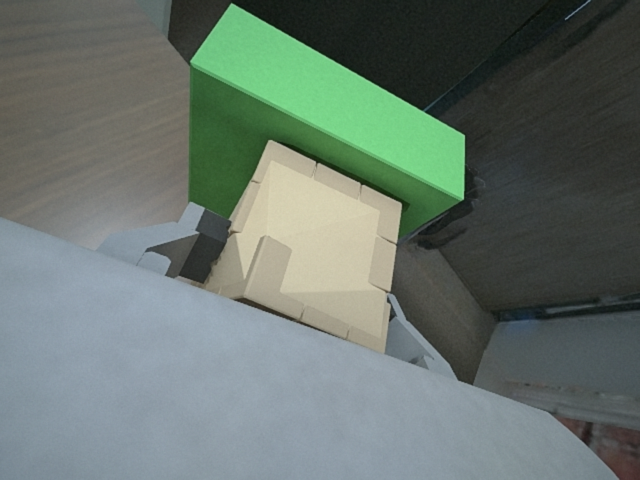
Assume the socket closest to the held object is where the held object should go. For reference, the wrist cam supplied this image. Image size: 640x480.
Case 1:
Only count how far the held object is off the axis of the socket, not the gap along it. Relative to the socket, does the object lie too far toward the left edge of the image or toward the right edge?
It lies too far toward the left edge.
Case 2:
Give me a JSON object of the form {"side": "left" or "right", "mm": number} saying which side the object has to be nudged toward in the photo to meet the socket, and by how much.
{"side": "right", "mm": 3.4}
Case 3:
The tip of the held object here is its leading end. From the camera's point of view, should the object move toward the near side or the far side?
Toward the far side.
